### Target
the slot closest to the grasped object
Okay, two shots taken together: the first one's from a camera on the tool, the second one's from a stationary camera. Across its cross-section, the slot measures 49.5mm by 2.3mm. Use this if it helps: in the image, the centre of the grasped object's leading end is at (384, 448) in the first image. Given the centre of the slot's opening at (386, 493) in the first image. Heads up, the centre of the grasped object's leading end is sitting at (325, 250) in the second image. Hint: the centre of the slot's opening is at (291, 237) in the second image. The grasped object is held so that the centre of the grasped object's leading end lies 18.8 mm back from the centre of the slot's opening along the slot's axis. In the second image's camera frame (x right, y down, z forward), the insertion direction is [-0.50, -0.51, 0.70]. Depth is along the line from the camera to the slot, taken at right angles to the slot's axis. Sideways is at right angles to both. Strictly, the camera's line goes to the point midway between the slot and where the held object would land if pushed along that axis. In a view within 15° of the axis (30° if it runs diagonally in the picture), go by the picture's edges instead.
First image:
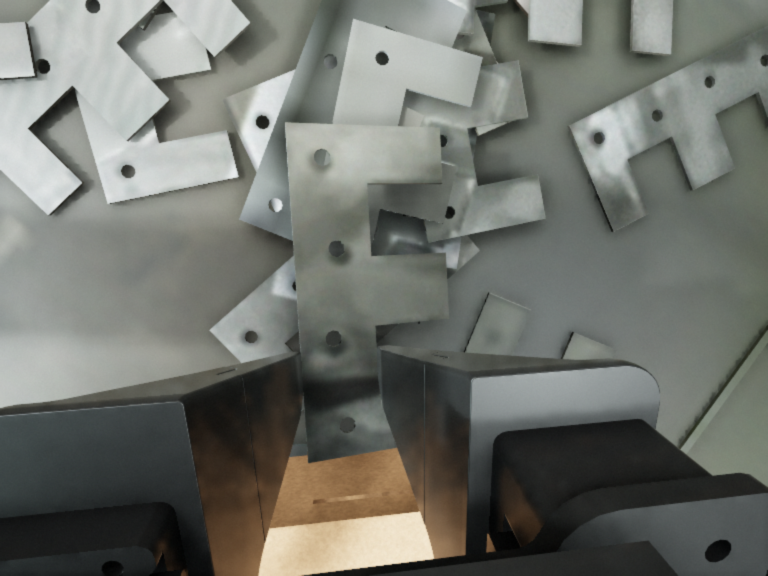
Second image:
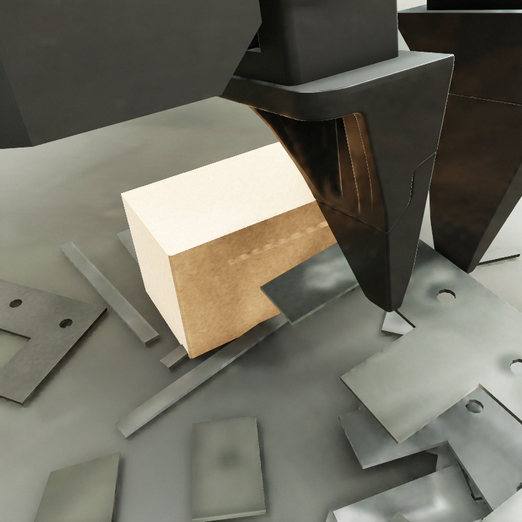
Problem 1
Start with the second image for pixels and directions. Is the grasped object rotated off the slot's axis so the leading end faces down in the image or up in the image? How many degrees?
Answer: up, 1 degree
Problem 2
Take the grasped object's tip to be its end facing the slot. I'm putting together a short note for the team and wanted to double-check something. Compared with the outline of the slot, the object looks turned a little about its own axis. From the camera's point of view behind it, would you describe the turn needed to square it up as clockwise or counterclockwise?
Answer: Clockwise
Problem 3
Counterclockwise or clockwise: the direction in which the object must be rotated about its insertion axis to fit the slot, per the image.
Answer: clockwise
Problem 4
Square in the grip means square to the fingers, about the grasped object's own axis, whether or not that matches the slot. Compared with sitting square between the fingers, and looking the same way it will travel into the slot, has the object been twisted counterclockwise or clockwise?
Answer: counterclockwise
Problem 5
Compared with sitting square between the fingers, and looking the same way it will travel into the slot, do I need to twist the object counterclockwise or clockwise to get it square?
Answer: clockwise
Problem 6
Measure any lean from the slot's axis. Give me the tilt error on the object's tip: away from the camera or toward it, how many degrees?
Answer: Toward the camera, 2°
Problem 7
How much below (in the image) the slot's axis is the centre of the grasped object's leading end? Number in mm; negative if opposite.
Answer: -4
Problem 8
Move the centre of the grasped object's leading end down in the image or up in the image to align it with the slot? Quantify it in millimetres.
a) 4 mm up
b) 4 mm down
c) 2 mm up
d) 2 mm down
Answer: b
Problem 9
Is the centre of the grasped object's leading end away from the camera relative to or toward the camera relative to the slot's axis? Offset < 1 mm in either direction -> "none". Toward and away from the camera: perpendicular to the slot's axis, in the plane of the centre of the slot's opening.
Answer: toward
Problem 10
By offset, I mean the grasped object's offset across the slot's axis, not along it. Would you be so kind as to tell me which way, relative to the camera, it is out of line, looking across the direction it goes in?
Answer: Toward the camera
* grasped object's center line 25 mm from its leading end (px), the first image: (380, 372)
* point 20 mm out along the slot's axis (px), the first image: (384, 437)
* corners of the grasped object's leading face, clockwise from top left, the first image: (307, 461), (453, 435), (454, 437), (308, 463)
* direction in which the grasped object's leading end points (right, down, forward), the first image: [0.06, 1.00, 0.05]
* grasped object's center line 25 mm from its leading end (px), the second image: (376, 296)
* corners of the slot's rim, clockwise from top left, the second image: (227, 260), (349, 211), (349, 216), (228, 265)
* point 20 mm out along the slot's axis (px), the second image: (325, 267)
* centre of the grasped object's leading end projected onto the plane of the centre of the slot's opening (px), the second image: (292, 222)
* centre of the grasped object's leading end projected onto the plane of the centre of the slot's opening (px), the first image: (387, 504)
